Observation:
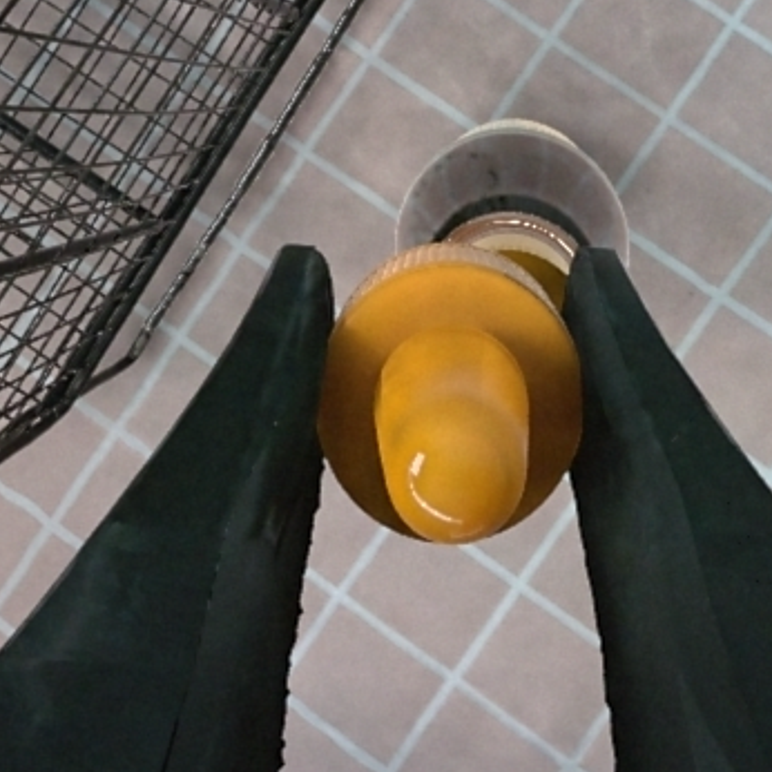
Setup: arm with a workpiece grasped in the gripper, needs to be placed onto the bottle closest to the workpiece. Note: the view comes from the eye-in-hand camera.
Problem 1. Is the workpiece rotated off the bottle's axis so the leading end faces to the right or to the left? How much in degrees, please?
4.3 degrees left
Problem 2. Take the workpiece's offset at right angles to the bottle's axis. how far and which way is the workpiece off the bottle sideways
7.9 mm left
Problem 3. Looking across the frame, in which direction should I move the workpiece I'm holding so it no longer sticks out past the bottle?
To the right.
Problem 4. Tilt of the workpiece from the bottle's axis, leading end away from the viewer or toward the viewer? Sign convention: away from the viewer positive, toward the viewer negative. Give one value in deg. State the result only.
+7.5
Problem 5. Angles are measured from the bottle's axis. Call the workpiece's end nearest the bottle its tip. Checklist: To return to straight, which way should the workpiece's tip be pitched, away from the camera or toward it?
The tip should be pitched 7.5° toward the camera.
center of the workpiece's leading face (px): [448, 364]
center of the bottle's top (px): [508, 331]
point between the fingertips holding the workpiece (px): [449, 296]
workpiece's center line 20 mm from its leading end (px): [450, 403]
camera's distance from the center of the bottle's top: 13.6 cm
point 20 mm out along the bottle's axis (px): [507, 375]
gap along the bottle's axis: 20.4 mm
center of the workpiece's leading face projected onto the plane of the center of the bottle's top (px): [459, 321]
